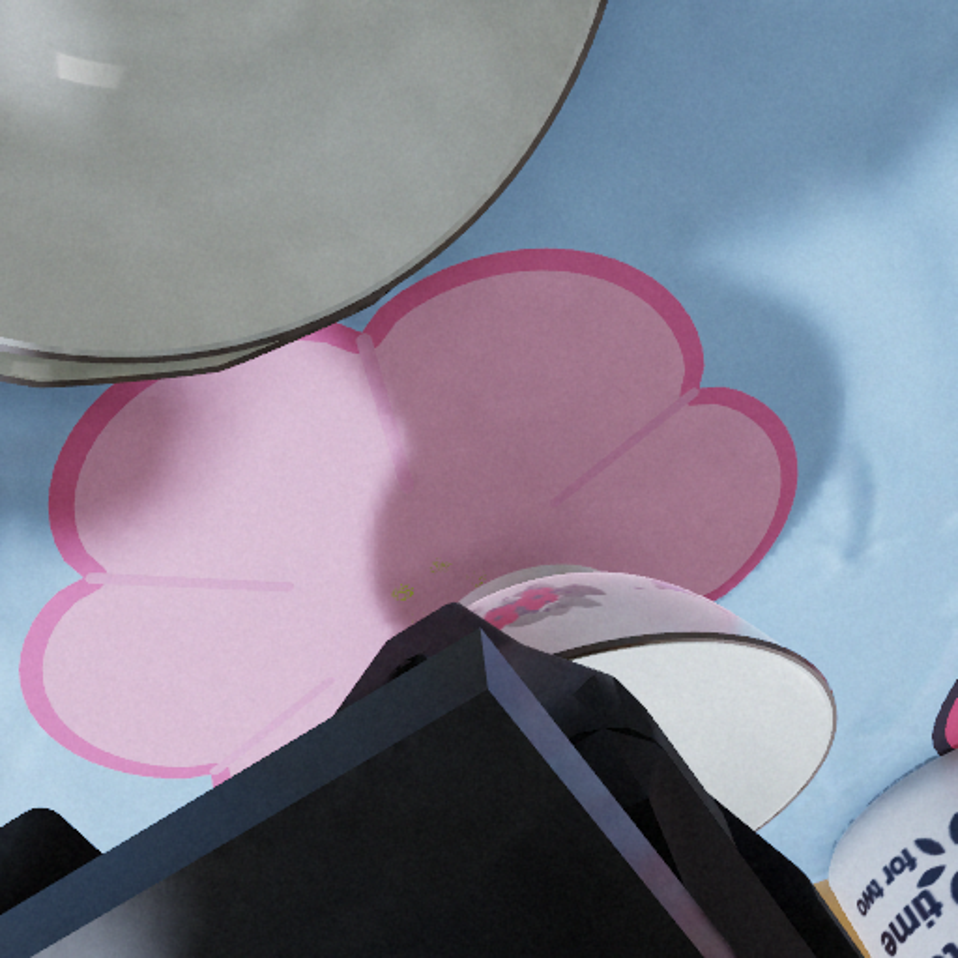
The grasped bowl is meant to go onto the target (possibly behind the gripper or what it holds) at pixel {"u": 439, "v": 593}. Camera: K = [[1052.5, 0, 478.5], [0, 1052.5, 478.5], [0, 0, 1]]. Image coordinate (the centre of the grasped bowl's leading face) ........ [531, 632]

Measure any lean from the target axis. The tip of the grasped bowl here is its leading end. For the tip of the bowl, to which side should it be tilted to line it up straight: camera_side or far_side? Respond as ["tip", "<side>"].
["tip", "far_side"]
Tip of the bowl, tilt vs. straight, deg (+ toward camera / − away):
3°
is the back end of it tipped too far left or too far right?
left
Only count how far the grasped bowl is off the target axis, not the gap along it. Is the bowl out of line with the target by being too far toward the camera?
No
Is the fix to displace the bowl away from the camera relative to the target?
No
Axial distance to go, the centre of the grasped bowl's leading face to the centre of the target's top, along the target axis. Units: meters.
0.0147 m
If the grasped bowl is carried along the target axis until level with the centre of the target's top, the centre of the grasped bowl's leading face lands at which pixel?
[507, 580]
